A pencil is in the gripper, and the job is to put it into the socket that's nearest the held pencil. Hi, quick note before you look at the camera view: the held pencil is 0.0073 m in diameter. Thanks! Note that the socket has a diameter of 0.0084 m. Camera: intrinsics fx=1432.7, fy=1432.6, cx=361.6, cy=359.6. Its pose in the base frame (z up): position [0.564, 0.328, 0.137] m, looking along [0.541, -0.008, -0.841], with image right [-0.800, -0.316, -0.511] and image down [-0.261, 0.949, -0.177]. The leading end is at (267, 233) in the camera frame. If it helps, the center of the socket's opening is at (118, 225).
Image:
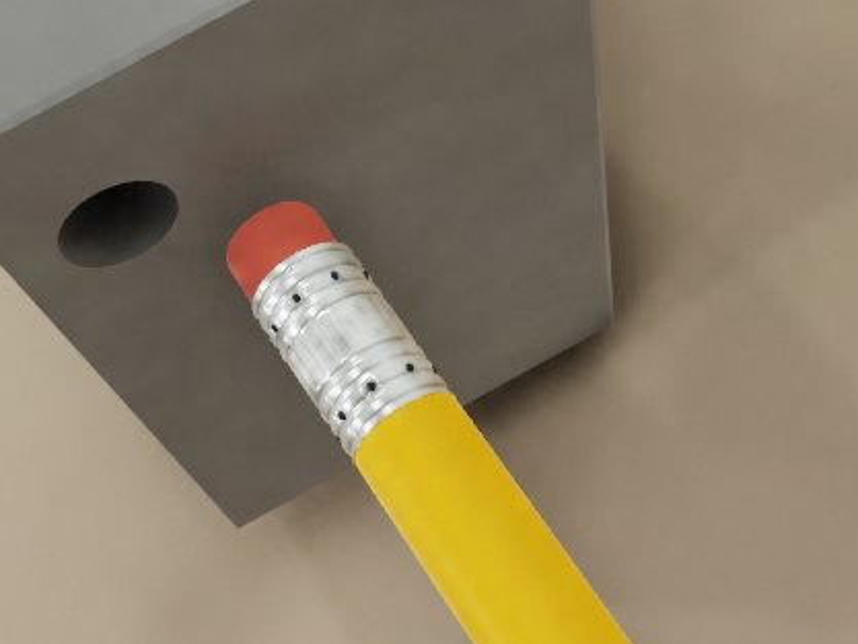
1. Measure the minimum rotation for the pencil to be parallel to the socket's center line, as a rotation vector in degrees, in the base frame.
[1, 1, -4]

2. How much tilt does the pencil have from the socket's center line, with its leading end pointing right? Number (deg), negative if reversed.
-5

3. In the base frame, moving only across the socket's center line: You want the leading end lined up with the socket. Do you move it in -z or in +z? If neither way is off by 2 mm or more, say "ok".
+z

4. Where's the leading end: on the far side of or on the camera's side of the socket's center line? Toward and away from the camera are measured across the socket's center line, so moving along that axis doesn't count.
camera's side

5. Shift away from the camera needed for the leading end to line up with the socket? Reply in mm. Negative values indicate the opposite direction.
0.7

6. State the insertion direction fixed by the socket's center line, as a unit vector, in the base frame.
[0.79, -0.61, 0.00]

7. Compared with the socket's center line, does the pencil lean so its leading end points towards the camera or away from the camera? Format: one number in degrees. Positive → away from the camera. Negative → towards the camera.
0
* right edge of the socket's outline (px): (176, 195)
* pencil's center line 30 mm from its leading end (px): (530, 616)
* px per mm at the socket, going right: 15.2
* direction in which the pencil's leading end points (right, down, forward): [-0.51, -0.74, 0.43]
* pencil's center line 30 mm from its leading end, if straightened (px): (493, 639)
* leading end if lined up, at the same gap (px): (154, 297)
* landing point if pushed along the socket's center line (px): (228, 162)
